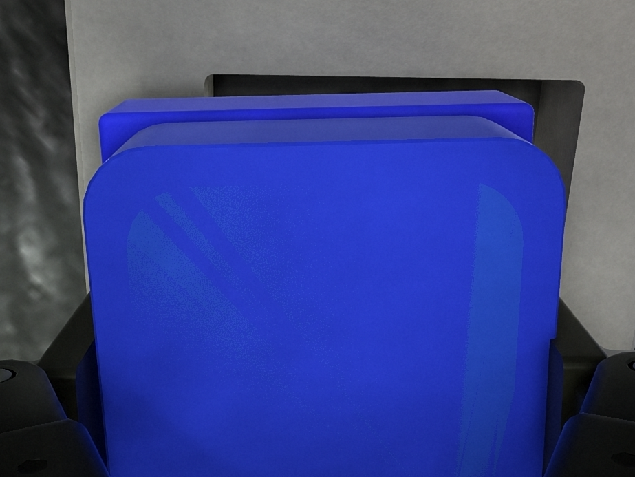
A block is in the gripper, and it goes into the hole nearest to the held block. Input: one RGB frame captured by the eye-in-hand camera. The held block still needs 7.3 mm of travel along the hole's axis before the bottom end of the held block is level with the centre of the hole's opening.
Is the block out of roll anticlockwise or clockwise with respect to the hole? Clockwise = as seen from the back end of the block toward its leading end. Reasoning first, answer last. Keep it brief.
Across its leading end, its midline runs from [134, 281] to [494, 272]
Matched to the hole, that would run from [134, 274] to [494, 279]
So it's rolled about 2° anticlockwise
So: anticlockwise
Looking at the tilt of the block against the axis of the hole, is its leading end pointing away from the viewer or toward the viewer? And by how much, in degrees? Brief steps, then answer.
If it were straight, the block would be seen about 23° from end-on
It's seen about 19° from end-on
Its back end leans 23 - 19 = 4° toward the viewer, so its leading end points away from the viewer
So: away, 4°
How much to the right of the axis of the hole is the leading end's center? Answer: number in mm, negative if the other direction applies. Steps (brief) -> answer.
Leading end at [314, 276], hole at [384, 255]
Gap along the axis ≈ 7.3 mm
Pushed straight in, it lands at [312, 261]
Its miss has a component of 71.2 px to the left
Scale that way ≈ 5.46 px/mm
Offset = 71.2 / 5.46 = 13.0 mm
So: -13.0
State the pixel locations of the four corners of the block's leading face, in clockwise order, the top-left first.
[119, 99], [504, 89], [486, 432], [147, 441]
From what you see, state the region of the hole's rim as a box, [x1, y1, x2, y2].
[204, 73, 586, 408]
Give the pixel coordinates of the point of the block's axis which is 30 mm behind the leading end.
[323, 344]
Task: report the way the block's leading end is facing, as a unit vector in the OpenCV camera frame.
[-0.01, -0.29, 0.96]
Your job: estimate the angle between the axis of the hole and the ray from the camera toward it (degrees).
23°
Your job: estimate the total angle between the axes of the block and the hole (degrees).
5°
